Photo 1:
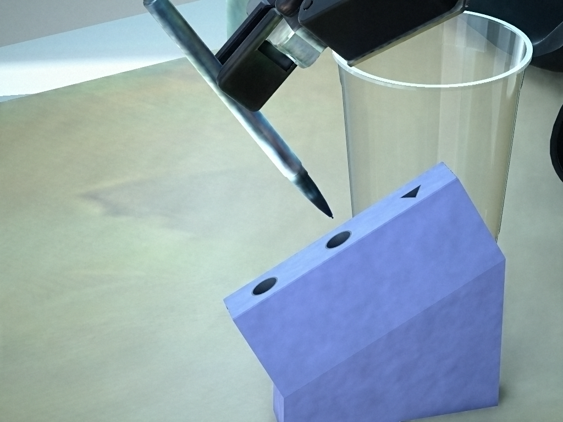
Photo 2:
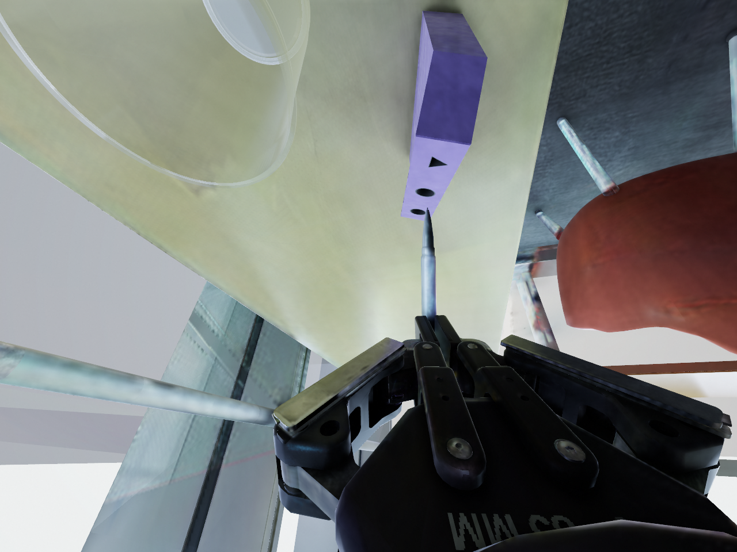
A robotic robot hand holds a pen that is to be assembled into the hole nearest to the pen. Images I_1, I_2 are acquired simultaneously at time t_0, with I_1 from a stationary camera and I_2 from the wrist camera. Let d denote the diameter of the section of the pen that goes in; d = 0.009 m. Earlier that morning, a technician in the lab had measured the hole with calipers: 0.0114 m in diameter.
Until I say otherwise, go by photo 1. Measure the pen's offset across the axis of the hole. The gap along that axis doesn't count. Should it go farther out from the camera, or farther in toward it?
Farther out from the camera, 3.0 mm.
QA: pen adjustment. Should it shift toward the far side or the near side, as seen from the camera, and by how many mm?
Far side, 3.0 mm
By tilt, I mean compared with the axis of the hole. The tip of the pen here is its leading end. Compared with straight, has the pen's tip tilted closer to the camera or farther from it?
Farther from the camera.
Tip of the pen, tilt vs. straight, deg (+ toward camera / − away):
-12.7°
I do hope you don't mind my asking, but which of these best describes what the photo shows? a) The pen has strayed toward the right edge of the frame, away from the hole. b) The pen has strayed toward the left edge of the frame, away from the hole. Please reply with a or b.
a
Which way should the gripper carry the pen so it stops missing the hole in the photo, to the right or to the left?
It should carry it to the left.
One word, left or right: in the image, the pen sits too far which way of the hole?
right
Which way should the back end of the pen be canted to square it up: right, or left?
It should be canted right.
